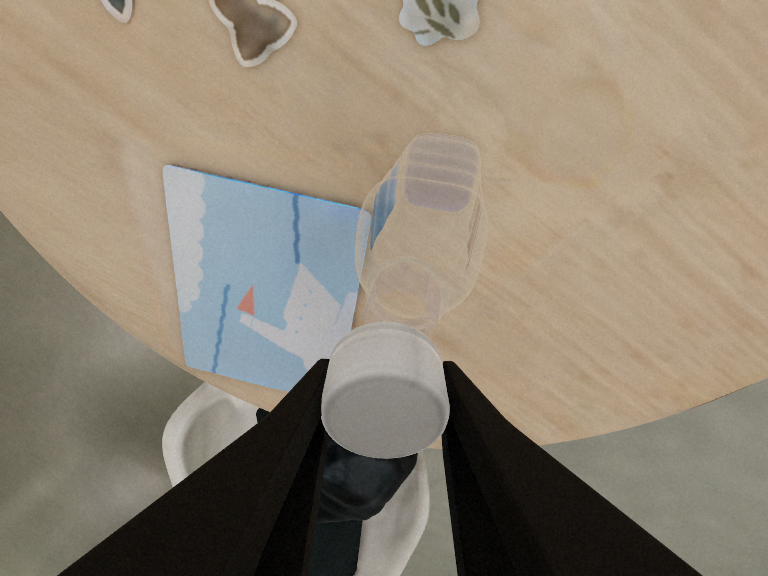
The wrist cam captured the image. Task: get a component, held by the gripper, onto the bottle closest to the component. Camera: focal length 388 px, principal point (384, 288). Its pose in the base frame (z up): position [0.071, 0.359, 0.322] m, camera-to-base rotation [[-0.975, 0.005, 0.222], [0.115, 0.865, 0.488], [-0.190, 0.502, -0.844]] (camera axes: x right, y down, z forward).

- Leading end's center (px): (385, 361)
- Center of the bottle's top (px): (398, 319)
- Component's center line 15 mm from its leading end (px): (384, 400)
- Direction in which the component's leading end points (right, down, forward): [0.02, -0.51, 0.86]
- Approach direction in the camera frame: [0.19, -0.50, 0.84]

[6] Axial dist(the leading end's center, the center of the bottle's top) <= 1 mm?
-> No
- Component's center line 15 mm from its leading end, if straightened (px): (375, 400)
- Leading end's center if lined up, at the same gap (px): (385, 367)

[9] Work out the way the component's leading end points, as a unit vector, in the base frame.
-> [0.17, -0.02, -0.99]

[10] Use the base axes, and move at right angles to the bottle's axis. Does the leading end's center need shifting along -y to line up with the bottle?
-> No

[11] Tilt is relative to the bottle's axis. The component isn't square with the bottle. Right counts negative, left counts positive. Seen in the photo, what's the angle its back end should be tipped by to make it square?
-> 10°

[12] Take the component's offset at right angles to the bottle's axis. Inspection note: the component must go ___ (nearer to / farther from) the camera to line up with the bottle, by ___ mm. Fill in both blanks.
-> Farther from, 2 mm
